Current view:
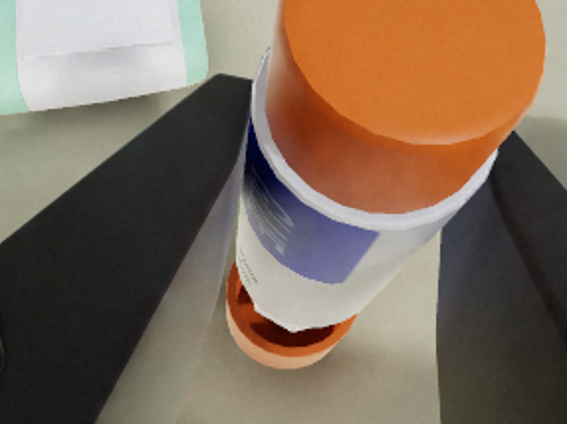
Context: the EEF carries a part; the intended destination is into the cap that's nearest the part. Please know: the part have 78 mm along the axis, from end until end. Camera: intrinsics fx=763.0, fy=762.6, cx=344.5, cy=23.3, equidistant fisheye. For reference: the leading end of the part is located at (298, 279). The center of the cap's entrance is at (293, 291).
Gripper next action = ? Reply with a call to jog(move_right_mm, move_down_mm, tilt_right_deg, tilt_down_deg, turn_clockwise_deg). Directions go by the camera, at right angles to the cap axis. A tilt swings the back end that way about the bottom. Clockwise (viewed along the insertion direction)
jog(-0.6, 1.5, -1, 0, 0)

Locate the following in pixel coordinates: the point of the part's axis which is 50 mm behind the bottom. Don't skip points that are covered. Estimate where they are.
(350, 170)

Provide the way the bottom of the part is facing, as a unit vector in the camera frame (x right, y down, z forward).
[-0.15, 0.52, 0.84]

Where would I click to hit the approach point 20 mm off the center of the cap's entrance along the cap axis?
(305, 261)

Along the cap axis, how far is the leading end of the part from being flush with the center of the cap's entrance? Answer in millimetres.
Hard to tell when looking along the axis: probably 0 to 5 mm. A side view would help.

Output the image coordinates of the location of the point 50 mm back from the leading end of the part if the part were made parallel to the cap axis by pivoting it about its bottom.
(344, 165)

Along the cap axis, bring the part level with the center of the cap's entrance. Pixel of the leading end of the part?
(297, 283)
